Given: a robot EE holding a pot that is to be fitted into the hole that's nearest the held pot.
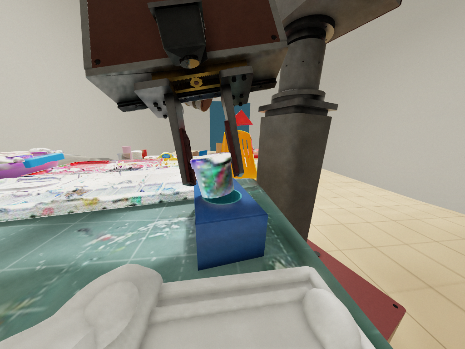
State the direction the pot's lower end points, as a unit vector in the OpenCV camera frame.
[0.17, 0.96, 0.24]
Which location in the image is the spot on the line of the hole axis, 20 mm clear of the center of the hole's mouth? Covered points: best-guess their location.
x=222, y=172
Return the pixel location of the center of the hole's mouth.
x=221, y=195
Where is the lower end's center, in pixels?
x=217, y=191
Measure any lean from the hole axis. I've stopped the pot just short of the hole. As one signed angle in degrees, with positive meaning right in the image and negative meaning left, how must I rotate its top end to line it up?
11°
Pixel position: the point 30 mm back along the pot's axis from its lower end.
x=210, y=156
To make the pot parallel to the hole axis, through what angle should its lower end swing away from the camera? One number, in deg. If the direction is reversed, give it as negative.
3
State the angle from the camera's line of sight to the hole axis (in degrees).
66°
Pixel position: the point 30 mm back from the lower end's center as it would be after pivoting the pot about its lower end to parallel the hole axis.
x=217, y=156
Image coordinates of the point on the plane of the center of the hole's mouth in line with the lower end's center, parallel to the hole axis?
x=217, y=195
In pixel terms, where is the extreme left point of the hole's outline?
x=203, y=195
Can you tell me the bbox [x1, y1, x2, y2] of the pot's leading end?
[201, 185, 234, 198]
